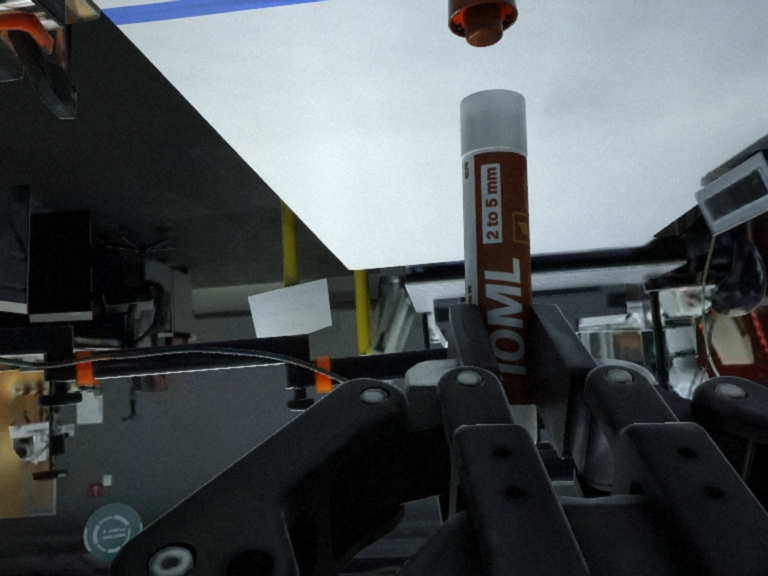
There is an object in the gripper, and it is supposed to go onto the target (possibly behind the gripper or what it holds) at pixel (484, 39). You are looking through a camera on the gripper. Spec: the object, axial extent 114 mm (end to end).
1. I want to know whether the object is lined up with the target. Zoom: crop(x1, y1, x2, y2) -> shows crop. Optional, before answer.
crop(340, 0, 600, 260)
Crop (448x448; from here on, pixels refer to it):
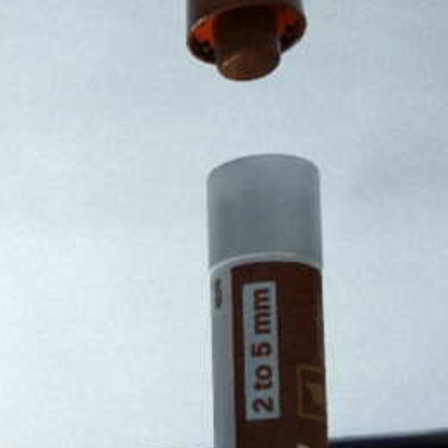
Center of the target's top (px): (249, 67)
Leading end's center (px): (262, 176)
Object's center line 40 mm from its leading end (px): (270, 423)
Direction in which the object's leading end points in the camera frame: [-0.01, -0.99, 0.13]
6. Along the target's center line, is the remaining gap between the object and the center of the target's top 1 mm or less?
No
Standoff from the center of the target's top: 16.7 mm
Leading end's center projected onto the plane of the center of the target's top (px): (252, 78)
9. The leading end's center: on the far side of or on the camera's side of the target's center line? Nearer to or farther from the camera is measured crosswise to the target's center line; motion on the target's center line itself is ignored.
Far side
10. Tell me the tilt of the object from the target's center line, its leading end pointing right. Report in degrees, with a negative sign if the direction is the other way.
4
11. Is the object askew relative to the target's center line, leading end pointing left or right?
Right
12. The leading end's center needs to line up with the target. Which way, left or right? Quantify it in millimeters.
Left, 0.4 mm
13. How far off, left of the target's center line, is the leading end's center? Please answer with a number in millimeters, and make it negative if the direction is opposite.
-0.4
